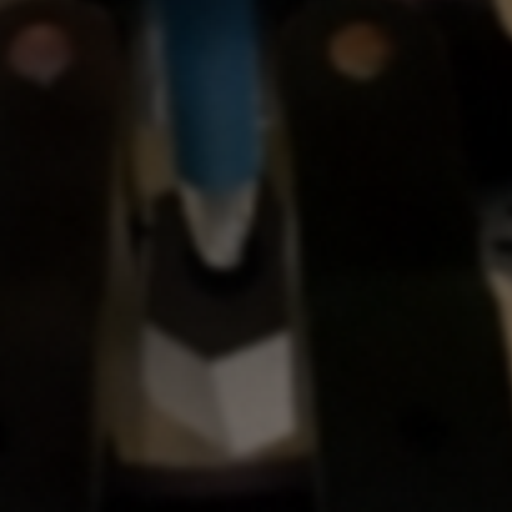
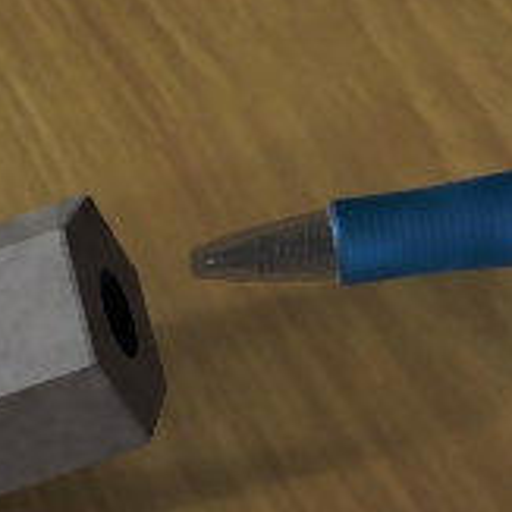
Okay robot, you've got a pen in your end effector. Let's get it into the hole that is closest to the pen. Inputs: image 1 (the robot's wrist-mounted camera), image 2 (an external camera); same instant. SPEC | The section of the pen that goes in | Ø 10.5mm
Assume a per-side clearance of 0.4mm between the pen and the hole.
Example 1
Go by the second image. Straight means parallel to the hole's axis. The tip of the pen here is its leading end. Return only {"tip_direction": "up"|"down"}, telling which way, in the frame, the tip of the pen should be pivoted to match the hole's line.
{"tip_direction": "down"}
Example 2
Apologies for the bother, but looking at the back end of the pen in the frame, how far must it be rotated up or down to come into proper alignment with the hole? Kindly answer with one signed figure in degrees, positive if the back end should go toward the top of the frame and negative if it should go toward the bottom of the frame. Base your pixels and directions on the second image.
+12°
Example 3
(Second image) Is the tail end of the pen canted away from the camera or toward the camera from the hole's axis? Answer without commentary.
Away
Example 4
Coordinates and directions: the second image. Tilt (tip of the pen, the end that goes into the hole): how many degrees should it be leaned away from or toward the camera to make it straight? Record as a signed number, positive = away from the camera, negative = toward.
10°
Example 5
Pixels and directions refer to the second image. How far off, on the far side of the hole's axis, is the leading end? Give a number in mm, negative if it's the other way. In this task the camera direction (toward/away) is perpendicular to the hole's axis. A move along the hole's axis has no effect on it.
-4.2
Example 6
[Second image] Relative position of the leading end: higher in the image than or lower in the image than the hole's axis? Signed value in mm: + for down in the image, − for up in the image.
-2.7
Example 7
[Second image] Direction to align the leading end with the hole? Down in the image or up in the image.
Down
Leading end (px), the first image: [221, 257]
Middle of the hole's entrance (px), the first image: [224, 258]
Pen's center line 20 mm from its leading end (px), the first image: [217, 147]
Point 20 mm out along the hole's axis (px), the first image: [211, 189]
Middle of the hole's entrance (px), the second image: [118, 313]
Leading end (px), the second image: [189, 263]
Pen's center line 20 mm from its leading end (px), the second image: [360, 241]
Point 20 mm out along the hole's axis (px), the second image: [276, 257]
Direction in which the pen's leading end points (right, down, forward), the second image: [-0.99, 0.12, -0.10]
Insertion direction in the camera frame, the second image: [-0.94, 0.34, 0.05]
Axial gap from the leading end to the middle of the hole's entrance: 10.8 mm
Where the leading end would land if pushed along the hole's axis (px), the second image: [102, 294]
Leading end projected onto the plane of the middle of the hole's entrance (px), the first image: [228, 291]
